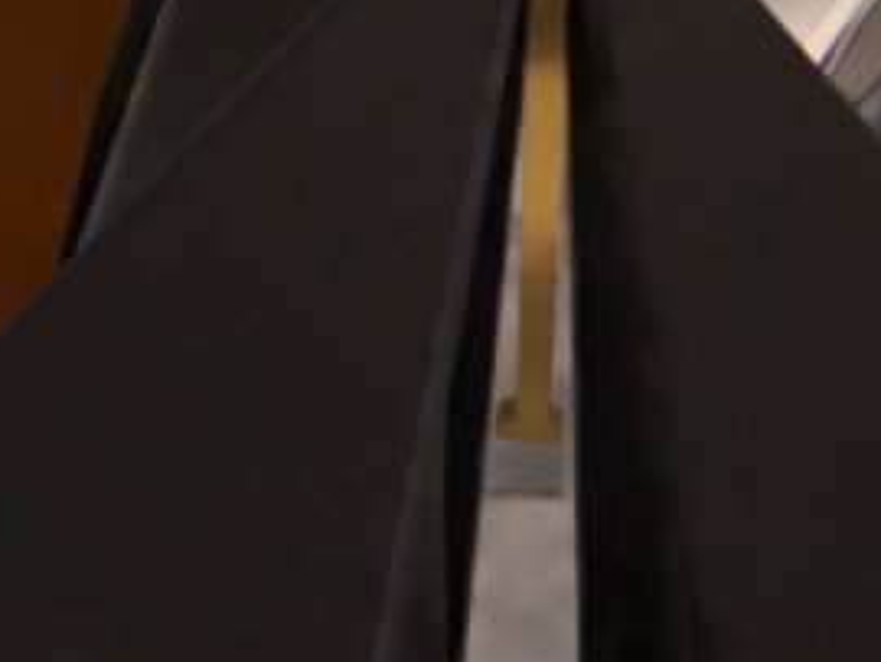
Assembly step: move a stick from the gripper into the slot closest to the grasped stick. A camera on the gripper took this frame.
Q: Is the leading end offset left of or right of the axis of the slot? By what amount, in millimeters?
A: 0.6 mm right
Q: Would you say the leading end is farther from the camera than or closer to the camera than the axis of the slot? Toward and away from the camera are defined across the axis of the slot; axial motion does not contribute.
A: closer
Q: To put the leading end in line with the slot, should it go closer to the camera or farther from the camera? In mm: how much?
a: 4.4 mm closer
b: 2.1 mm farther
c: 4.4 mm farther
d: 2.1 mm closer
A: c
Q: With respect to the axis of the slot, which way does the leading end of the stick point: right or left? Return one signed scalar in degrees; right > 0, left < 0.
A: +1
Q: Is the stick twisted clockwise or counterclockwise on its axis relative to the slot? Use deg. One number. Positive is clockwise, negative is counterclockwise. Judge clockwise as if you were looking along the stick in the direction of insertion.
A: +6
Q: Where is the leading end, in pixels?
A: [530, 430]
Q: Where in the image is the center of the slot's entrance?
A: [523, 472]
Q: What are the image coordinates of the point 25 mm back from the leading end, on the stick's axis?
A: [533, 326]
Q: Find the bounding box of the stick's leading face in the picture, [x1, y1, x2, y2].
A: [494, 413, 564, 449]
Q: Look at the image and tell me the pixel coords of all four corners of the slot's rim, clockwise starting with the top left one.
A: [484, 447], [564, 449], [564, 497], [481, 495]
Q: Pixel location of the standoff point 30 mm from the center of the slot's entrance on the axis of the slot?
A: [530, 358]
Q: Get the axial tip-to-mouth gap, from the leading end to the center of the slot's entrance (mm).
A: 21.3
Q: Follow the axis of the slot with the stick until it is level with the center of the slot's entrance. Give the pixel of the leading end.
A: [525, 509]
